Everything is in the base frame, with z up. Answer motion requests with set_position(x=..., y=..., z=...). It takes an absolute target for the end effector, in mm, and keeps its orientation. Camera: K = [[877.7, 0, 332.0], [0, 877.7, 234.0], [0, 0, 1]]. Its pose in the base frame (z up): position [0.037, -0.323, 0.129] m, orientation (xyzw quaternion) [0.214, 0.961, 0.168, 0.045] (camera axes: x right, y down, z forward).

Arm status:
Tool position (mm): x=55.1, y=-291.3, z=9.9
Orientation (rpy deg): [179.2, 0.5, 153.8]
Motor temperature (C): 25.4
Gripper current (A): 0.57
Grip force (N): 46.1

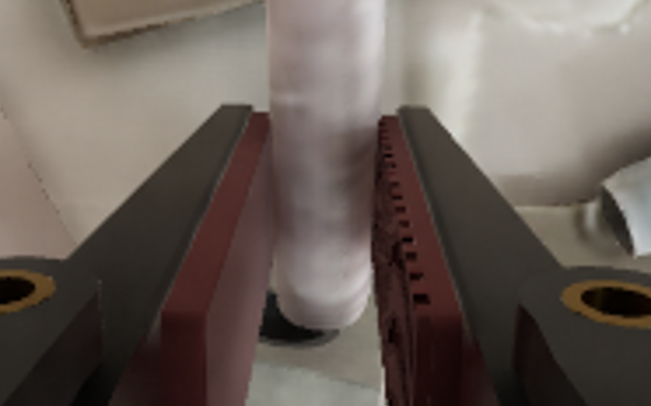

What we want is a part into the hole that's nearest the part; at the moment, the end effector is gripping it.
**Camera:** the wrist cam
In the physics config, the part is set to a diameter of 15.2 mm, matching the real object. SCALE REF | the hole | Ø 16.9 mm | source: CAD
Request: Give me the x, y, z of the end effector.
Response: x=55.1, y=-291.3, z=9.9
